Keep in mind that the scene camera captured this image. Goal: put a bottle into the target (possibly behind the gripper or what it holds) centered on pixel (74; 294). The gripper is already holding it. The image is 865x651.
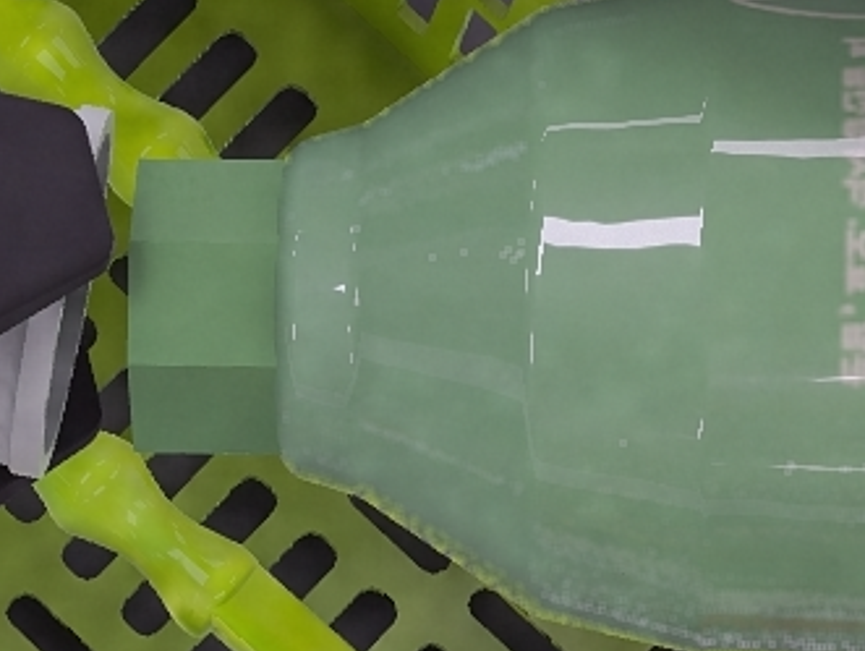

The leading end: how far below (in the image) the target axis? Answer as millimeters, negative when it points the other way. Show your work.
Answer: Leading end at (140, 306), target at (74, 294)
Gap along the axis ≈ 5.8 mm
Pushed straight in, it lands at (74, 293)
Its miss has a component of 0.5 px up in the image
Scale that way ≈ 11.67 px/mm
Offset = 0.5 / 11.67 = 0.0 mm
Final answer: 0.0
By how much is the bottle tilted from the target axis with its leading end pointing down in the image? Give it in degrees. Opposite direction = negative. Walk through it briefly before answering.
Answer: Leading end at (140, 306)
50 mm back along its center line: (727, 314)
If it were straight, that would be at (716, 419)
The difference has a component of 105.7 px up in the image
At about 11.76 px/mm, that's 105.7 / 11.76 = 9.0 mm
Its back end leans asin(9.0 / 50) = 10° that way, so its leading end points down in the image
Final answer: 10
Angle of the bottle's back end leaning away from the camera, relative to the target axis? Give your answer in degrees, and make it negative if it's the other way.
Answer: -3
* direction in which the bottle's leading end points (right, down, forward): [-0.99, -0.01, 0.10]
